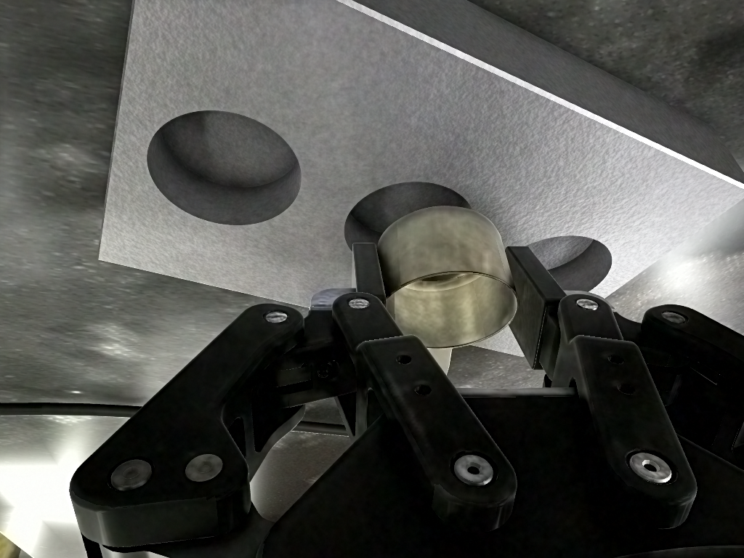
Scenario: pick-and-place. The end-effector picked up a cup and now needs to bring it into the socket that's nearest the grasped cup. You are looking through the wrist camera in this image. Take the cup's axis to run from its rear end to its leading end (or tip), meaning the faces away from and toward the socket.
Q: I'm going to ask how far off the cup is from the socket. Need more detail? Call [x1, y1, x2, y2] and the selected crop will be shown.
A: [260, 70, 550, 360]
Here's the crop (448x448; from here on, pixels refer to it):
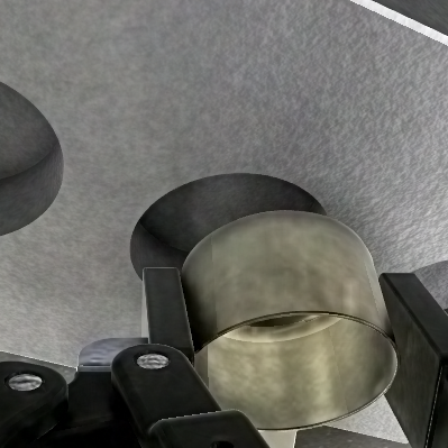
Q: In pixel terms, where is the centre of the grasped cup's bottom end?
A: (272, 267)
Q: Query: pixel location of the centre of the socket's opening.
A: (230, 248)
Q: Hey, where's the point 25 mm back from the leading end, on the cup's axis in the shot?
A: (287, 367)
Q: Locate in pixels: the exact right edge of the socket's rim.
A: (332, 234)
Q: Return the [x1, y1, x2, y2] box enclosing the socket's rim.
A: [130, 173, 331, 310]
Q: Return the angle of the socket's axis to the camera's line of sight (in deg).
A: 48°
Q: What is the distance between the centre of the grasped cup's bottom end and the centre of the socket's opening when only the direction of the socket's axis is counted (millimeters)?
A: 3.3 mm
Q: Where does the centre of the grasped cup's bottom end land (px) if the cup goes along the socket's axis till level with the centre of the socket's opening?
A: (270, 255)
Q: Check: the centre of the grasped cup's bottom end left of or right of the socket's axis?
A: right
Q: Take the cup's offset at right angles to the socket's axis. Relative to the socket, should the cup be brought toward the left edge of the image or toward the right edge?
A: It should be brought toward the left edge.
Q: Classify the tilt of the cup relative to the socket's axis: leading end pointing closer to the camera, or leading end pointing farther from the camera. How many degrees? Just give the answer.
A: closer, 1°
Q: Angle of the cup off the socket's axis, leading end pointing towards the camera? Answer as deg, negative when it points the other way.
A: 1
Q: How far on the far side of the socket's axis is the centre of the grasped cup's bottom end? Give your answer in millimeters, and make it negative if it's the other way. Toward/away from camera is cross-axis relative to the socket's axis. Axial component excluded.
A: 3.8
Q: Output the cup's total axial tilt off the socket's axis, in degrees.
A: 1°
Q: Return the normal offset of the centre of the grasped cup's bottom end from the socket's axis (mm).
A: 8.9 mm
